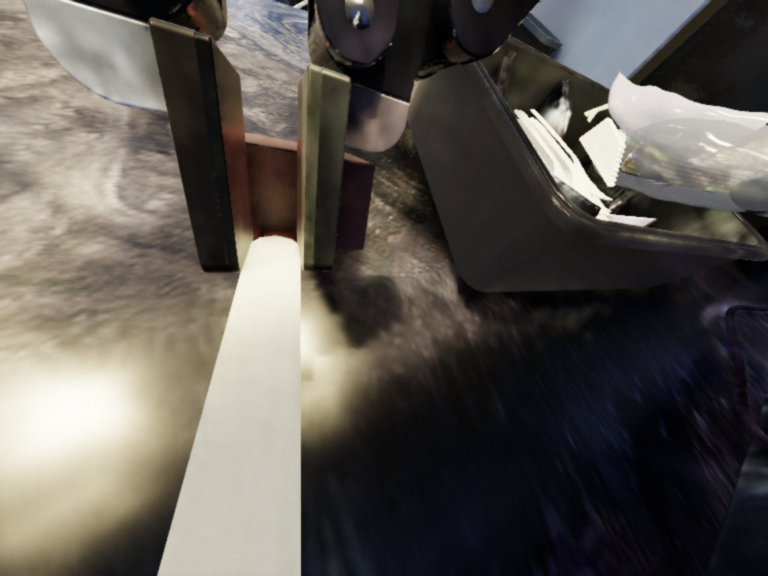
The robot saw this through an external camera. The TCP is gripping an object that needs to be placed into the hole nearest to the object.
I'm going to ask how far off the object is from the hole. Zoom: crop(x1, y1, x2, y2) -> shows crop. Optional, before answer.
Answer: crop(190, 210, 330, 350)
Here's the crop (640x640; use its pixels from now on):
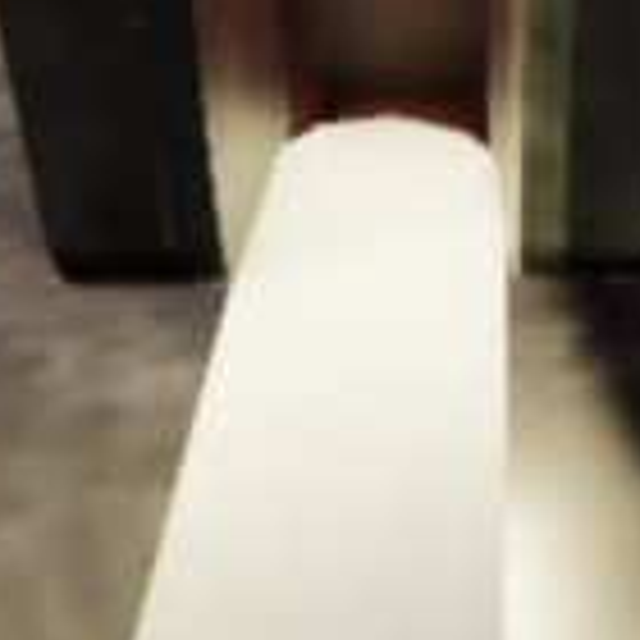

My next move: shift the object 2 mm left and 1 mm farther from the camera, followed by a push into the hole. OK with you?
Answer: No. That move goes the wrong way. Move the object 2 mm right and 1 mm farther from the camera. Then slide it straight in.
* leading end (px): (390,127)
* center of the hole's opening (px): (424,113)
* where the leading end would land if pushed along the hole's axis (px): (391,100)
